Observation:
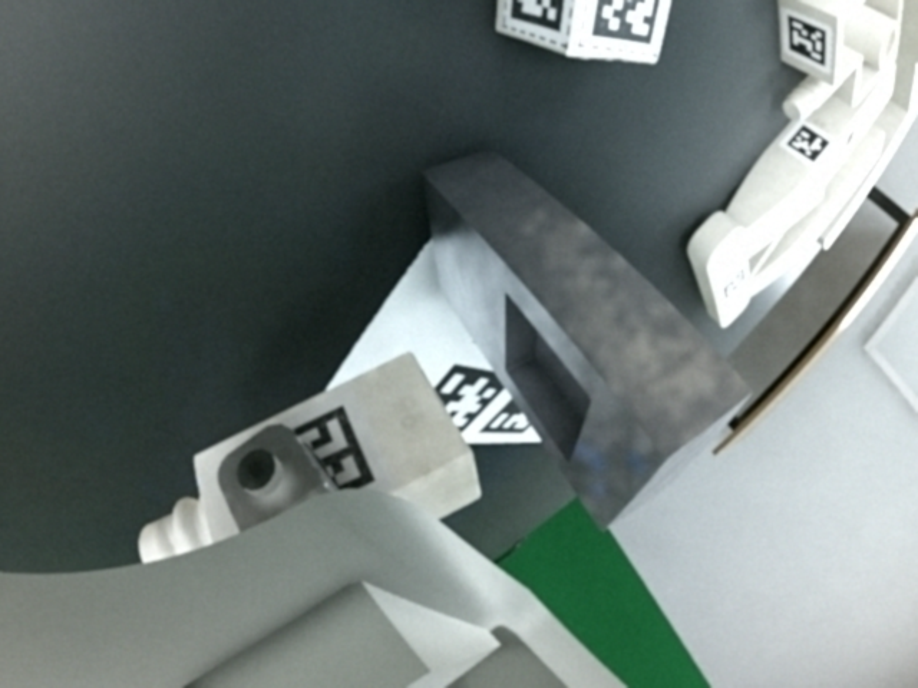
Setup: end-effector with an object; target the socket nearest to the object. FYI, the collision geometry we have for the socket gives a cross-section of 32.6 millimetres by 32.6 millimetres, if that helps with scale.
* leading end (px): (448, 427)
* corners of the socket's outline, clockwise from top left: (504, 289), (592, 399), (569, 464), (504, 371)
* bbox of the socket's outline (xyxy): [504, 289, 592, 464]
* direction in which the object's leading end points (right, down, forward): [0.88, -0.43, 0.21]
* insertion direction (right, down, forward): [0.89, -0.40, 0.21]
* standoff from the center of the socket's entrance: 23 mm
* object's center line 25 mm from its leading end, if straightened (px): (353, 471)
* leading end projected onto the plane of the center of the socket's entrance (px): (529, 387)
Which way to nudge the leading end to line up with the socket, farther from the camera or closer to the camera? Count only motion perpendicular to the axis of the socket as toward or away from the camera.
closer
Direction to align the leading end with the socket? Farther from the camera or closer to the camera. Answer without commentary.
closer
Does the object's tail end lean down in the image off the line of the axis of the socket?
yes
